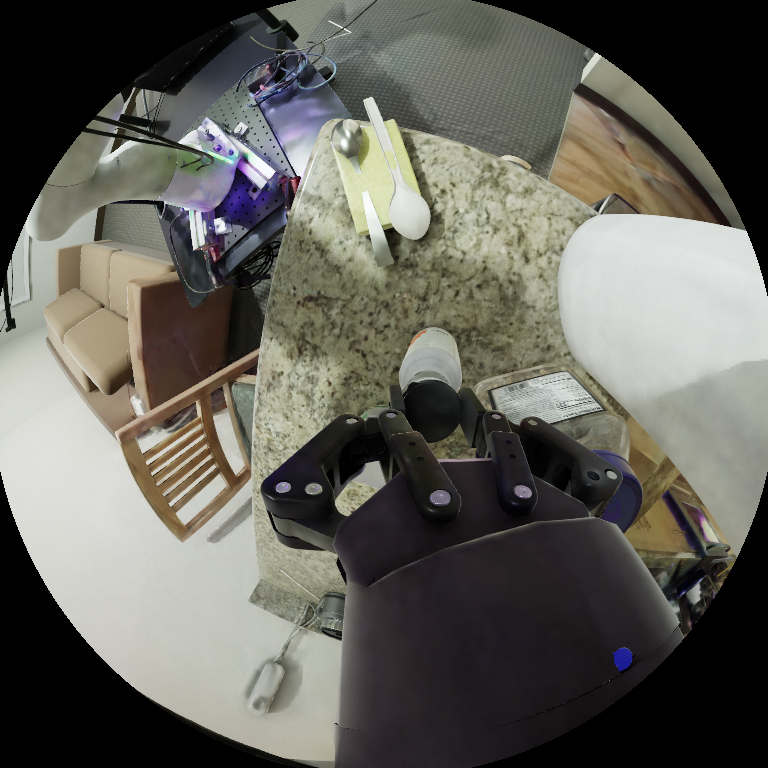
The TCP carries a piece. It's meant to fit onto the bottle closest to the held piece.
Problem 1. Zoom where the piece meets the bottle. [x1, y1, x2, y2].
[330, 310, 460, 440]
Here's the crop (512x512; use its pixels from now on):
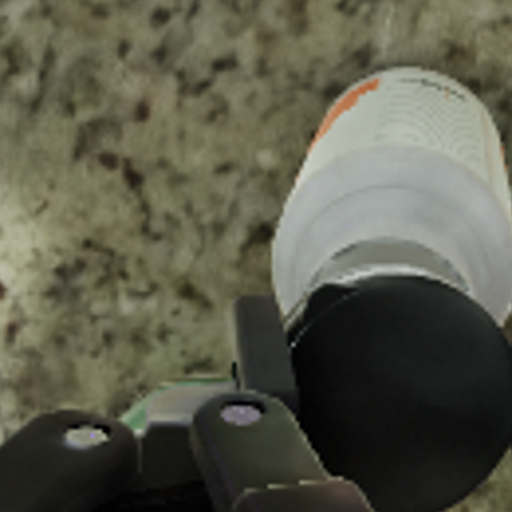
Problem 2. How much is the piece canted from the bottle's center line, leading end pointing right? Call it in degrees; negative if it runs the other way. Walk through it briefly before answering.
Leading end at x=383, y=383
10 mm back along its center line: x=392, y=399
If it were straight, that would be at x=379, y=413
The difference has a component of 11.0 px right
At about 6.36 px/mm, that's 11.0 / 6.36 = 1.7 mm
Its back end leans asin(1.7 / 10) = 10° that way, so its leading end points left
So: -10
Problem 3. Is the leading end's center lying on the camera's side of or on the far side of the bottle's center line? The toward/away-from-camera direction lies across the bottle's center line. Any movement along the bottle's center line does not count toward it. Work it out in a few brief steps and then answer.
Leading end at x=383, y=383, bottle at x=388, y=320
Gap along the axis ≈ 18.5 mm
Pushed straight on, it lands at x=390, y=334
Its miss has a component of 14.1 px away from the camera
Scale that way ≈ 5.01 px/mm
Offset = 14.1 / 5.01 = 2.8 mm
So: Far side
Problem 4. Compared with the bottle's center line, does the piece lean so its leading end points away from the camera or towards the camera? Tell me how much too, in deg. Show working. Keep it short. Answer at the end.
Leading end at x=383, y=383
10 mm back along its center line: x=392, y=399
If it were straight, that would be at x=379, y=413
The difference has a component of 14.9 px towards the camera
At about 5.54 px/mm, that's 14.9 / 5.54 = 2.7 mm
Its back end leans asin(2.7 / 10) = 16° that way, so its leading end points away from the camera
So: 16° away
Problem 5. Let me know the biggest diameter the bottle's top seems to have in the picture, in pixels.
176
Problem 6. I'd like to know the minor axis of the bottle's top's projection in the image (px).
158
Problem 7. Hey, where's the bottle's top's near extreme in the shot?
x=398, y=237
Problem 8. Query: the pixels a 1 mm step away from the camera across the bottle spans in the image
5.0
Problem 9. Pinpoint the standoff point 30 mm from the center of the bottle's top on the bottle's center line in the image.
x=376, y=402
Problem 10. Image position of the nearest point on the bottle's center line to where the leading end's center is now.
x=381, y=368
